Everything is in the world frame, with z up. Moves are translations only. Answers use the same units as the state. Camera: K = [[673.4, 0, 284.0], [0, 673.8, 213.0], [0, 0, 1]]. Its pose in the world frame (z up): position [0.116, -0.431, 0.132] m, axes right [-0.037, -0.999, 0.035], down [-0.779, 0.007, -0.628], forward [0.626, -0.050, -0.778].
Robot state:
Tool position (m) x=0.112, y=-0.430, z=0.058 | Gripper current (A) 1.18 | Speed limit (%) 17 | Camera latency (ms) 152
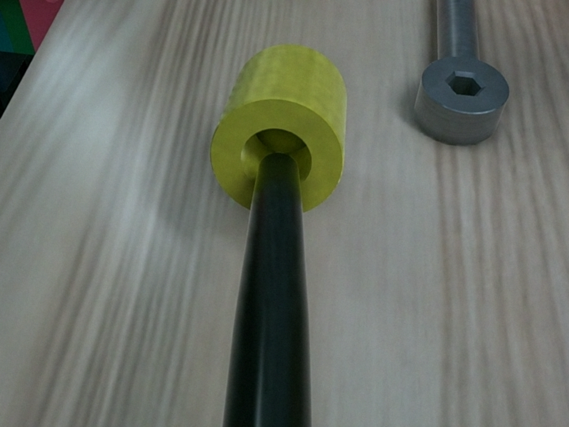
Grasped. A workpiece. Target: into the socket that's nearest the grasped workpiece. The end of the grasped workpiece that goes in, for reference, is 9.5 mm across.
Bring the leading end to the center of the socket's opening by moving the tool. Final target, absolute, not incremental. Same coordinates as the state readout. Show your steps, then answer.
Now at x=0.112, y=-0.430, z=0.058
Move by x=0.001, y=0.000, z=0.000
x: 0.112 + 0.001 = 0.113
y: -0.430 + 0.000 = -0.430
z: 0.058 + 0.000 = 0.058
Final answer: x=0.113, y=-0.430, z=0.058
